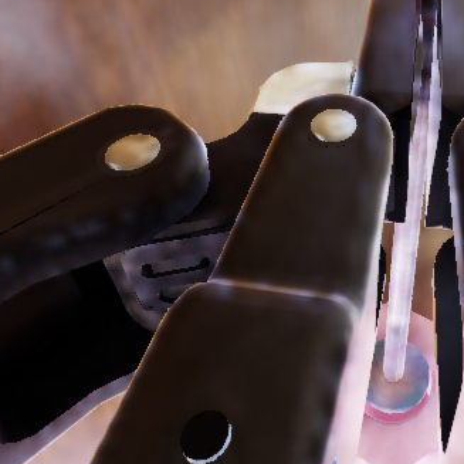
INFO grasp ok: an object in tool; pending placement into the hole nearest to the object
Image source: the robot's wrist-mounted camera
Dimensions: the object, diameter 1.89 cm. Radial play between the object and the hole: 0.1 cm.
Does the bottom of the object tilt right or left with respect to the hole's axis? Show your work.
Bottom at [392, 375]
50 mm back along its center line: [404, 249]
If it were straight, that would be at [390, 264]
The difference has a component of 15.2 px right
At about 4.77 px/mm, that's 15.2 / 4.77 = 3.2 mm
Its tail end leans asin(3.2 / 50) = 4° that way, so its bottom points left
Answer: left
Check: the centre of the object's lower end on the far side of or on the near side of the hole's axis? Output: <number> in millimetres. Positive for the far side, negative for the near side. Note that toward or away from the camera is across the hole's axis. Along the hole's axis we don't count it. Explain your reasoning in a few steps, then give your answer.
Bottom at [392, 375], hole at [391, 379]
Gap along the axis ≈ 2.1 mm
Pushed straight in, it lands at [392, 379]
Its miss has a component of 0.5 px to the near side
Scale that way ≈ 3.96 px/mm
Offset = 0.5 / 3.96 = 0.1 mm
Answer: -0.1
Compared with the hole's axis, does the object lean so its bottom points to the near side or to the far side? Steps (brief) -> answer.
Bottom at [392, 375]
50 mm back along its center line: [404, 249]
If it were straight, that would be at [390, 264]
The difference has a component of 15.6 px to the far side
At about 4.16 px/mm, that's 15.6 / 4.16 = 3.8 mm
Its tail end leans asin(3.8 / 50) = 4° that way, so its bottom points to the near side
Answer: near side
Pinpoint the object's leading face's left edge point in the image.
[356, 376]
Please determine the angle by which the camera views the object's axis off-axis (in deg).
29 degrees
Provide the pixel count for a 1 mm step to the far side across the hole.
4.0
